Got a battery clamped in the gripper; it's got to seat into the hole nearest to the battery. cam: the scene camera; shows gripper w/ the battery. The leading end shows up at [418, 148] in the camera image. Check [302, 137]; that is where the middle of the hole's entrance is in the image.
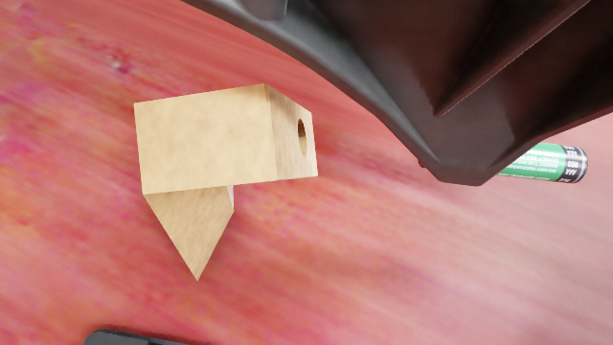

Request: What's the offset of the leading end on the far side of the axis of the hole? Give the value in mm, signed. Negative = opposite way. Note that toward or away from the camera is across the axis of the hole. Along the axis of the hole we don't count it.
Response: -1
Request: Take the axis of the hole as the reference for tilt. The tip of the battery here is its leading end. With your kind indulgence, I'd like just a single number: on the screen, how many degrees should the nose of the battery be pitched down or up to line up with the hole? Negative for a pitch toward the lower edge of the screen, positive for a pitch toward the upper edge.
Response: -13°
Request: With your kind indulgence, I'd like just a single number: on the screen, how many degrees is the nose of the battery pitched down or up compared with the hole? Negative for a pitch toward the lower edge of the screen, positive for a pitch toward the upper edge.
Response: +13°
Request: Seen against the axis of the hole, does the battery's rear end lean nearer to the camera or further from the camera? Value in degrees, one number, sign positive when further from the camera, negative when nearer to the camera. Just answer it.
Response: +16
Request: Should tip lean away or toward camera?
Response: away
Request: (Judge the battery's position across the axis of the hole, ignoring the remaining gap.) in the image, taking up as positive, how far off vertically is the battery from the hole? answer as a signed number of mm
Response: -7 mm
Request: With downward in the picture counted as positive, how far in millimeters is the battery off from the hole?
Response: +7 mm
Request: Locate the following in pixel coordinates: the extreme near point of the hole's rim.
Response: [298, 137]
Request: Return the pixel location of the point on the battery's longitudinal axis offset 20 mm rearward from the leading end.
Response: [490, 156]
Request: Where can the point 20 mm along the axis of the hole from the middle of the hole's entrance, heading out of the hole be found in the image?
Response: [373, 128]
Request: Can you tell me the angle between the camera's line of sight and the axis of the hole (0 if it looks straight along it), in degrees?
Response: 78 deg
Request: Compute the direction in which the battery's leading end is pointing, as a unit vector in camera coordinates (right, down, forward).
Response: [-0.99, -0.10, -0.08]
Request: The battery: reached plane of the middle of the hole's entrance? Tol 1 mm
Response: No
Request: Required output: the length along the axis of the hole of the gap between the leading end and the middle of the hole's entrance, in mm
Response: 31 mm
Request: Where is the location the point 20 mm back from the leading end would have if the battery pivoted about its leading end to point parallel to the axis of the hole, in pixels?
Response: [498, 139]
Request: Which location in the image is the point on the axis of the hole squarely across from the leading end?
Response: [415, 123]
